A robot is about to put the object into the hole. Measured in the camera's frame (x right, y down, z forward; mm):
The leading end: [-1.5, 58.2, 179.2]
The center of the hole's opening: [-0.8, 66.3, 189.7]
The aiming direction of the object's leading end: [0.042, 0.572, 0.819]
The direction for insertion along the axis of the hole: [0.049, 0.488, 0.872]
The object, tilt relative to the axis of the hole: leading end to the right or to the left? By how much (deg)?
0°
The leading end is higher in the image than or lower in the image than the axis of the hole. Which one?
higher
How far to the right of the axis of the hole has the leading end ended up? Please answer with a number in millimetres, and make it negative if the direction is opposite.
-0.1
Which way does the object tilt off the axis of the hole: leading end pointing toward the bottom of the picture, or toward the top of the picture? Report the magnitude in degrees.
6° down
